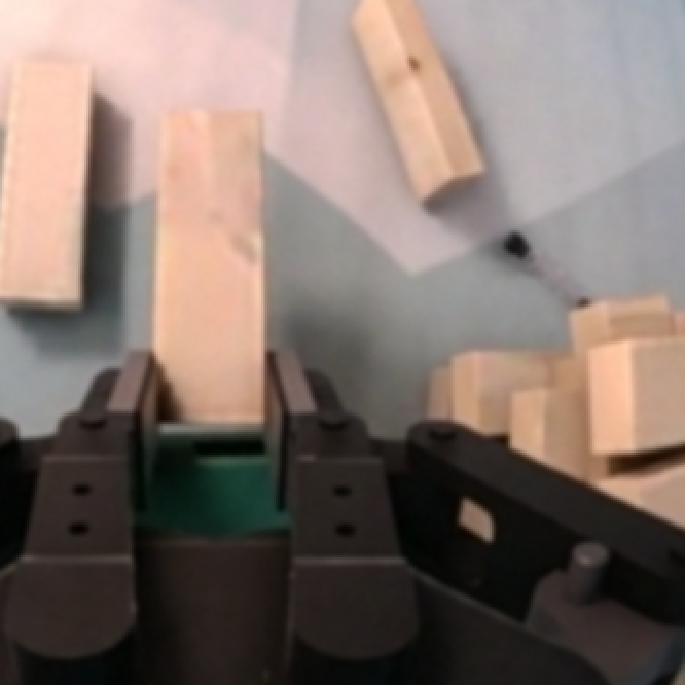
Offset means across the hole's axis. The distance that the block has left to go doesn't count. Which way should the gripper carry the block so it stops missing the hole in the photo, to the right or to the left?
It should carry it to the right.

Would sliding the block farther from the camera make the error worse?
No

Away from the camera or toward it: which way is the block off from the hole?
toward

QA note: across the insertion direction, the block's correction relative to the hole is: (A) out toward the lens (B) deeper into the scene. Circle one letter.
B

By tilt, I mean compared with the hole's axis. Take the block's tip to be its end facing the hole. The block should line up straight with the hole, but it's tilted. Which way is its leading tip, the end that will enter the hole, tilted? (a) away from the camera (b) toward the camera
b

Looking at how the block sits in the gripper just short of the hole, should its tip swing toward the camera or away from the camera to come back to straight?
Its tip should swing 11° away from the camera.

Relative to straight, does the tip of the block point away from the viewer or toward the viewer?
toward
